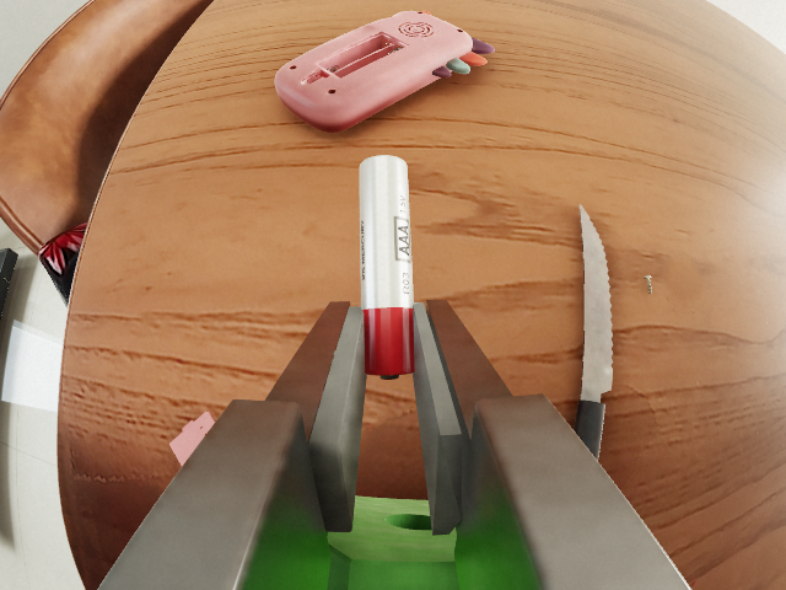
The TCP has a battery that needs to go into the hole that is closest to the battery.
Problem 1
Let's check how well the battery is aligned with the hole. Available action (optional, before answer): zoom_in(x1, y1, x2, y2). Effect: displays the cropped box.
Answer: zoom_in(160, 130, 610, 580)
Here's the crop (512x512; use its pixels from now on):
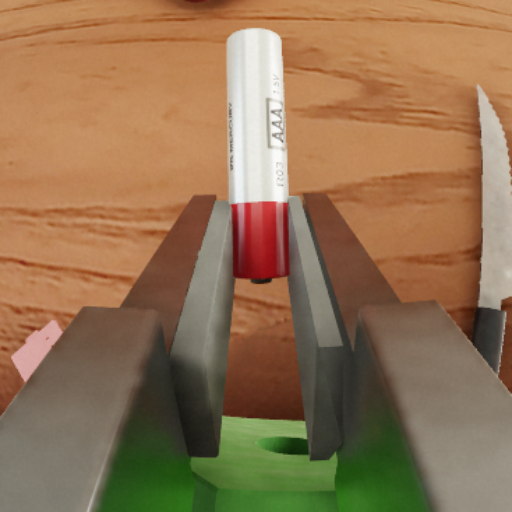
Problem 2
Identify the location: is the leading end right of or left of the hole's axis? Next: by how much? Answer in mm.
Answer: 8 mm left
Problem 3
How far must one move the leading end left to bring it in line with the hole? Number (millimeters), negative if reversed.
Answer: -8
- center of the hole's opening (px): [292, 445]
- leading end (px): [261, 283]
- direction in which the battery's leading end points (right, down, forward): [0.03, 0.99, -0.13]
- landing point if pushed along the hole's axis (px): [245, 449]
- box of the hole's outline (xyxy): [255, 436, 329, 455]
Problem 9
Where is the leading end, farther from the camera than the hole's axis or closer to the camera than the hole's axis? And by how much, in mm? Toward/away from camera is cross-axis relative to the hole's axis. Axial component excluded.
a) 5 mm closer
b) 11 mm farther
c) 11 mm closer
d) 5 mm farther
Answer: a
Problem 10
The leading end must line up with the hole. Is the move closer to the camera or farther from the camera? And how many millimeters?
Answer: 5 mm farther
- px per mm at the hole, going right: 5.6
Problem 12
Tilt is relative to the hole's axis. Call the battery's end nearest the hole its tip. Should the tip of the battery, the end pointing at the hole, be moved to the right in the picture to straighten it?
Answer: No
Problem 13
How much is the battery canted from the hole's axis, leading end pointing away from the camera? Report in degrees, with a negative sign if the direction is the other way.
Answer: 13
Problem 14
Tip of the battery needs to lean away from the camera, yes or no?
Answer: No
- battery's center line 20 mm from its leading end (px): [257, 166]
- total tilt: 15 degrees
